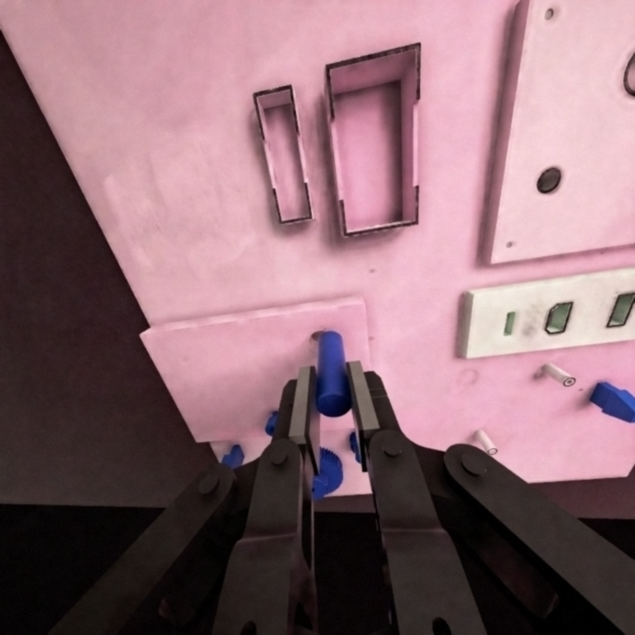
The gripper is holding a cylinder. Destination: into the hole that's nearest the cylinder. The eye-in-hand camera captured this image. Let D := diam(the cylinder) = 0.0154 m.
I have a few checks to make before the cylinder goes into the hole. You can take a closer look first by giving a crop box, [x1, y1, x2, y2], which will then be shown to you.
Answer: [280, 290, 430, 440]
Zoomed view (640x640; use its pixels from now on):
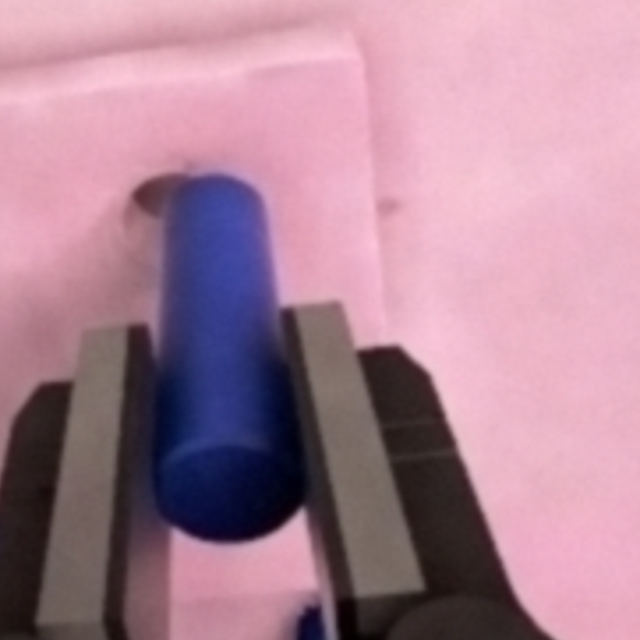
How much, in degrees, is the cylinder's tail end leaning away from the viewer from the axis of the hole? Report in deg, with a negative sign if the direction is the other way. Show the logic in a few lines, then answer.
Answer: If it were straight, the cylinder would be seen about 29° from end-on
It's seen about 34° from end-on
Its tail end leans 34 - 29 = 5° away from the viewer, so its leading end points toward the viewer
Answer: 5
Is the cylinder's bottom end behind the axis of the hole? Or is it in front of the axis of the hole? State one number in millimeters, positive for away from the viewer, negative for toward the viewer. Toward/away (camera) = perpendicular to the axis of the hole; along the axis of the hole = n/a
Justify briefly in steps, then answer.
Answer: Leading end at x=214, y=217, hole at x=175, y=222
Gap along the axis ≈ 7.4 mm
Pushed straight in, it lands at x=212, y=192
Its miss has a component of 28.6 px toward the viewer
Scale that way ≈ 5.8 px/mm
Offset = 28.6 / 5.8 = 4.9 mm
Answer: -4.9
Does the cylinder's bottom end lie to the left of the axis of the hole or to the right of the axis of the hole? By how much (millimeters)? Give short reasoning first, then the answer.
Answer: Leading end at x=214, y=217, hole at x=175, y=222
Gap along the axis ≈ 7.4 mm
Pushed straight in, it lands at x=212, y=192
Its miss has a component of 38.1 px to the right
Scale that way ≈ 6.59 px/mm
Offset = 38.1 / 6.59 = 5.8 mm
Answer: 5.8 mm right
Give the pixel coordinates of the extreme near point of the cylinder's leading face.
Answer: x=214, y=171
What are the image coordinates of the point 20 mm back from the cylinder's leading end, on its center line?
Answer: x=218, y=306
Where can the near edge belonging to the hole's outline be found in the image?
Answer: x=174, y=174
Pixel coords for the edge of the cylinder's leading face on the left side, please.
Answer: x=160, y=217
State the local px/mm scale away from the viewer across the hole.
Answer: 5.7
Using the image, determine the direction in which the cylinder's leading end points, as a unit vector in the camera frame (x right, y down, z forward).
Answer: [0.02, -0.47, 0.88]
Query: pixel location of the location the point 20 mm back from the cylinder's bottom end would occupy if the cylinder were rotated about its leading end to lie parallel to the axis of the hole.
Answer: x=218, y=296
